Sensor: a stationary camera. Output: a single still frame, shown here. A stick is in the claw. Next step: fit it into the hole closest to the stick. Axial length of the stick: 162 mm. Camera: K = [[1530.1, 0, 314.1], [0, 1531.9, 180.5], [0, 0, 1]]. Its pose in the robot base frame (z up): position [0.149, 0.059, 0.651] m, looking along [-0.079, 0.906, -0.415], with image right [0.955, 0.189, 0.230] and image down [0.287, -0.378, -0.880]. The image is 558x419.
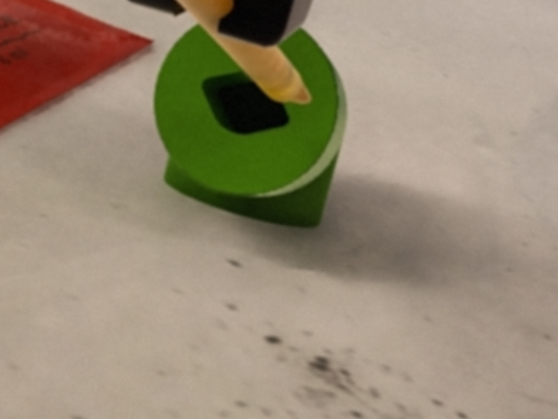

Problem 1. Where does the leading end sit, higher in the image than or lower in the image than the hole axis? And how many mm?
1 mm higher
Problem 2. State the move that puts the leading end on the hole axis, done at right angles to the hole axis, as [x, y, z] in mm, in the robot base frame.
[-8.0, -1.6, -3.5]
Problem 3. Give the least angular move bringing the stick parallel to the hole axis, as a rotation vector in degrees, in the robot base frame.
[2, 0, 0]
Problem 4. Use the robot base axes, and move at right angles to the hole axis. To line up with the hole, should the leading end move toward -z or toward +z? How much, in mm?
3 mm -z
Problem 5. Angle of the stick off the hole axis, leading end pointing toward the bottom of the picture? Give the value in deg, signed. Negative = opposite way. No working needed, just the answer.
1.9
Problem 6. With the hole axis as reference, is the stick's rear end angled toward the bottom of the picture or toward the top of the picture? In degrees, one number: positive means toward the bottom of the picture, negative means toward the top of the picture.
-1.9
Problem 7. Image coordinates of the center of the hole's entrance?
(245, 102)
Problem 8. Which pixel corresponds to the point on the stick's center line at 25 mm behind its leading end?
(271, 70)
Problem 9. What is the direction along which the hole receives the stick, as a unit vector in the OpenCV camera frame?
[0.08, 0.01, 1.00]
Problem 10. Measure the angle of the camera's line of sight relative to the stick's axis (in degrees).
8.2
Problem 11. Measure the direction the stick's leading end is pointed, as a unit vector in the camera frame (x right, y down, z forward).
[0.08, 0.05, 1.00]
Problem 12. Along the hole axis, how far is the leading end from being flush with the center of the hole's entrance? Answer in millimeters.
Hard to tell when looking along the axis: roughly 6 to 35 mm. A side view would help.
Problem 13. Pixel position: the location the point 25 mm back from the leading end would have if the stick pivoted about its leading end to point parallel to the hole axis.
(270, 75)
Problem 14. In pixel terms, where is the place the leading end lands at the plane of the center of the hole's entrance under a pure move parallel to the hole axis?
(294, 94)
